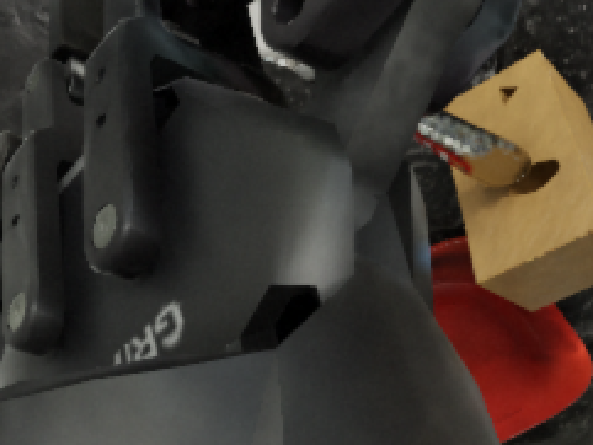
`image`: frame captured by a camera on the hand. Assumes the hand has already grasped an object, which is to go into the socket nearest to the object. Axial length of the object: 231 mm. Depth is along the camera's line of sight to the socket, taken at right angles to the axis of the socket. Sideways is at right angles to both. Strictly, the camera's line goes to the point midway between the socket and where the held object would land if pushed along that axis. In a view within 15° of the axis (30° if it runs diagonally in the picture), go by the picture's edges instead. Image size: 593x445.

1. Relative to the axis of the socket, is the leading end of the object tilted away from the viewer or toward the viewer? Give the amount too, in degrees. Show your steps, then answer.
Leading end at (519, 175)
50 mm back along its center line: (446, 135)
If it were straight, that would be at (459, 126)
The difference has a component of 4.2 px away from the viewer
At about 2.19 px/mm, that's 4.2 / 2.19 = 1.9 mm
Its tail end leans asin(1.9 / 50) = 2° that way, so its leading end points toward the viewer
Answer: 2 degrees toward

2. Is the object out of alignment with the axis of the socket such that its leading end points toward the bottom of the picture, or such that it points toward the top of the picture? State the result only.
up

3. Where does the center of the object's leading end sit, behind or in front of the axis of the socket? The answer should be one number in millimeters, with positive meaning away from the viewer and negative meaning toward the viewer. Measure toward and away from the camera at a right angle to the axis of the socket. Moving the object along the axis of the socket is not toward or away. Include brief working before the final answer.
Leading end at (519, 175), socket at (534, 177)
Gap along the axis ≈ 0.4 mm
Pushed straight in, it lands at (519, 176)
Its miss has a component of 12.1 px away from the viewer
Scale that way ≈ 2.08 px/mm
Offset = 12.1 / 2.08 = 5.8 mm
Answer: 5.8
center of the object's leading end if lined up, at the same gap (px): (533, 177)
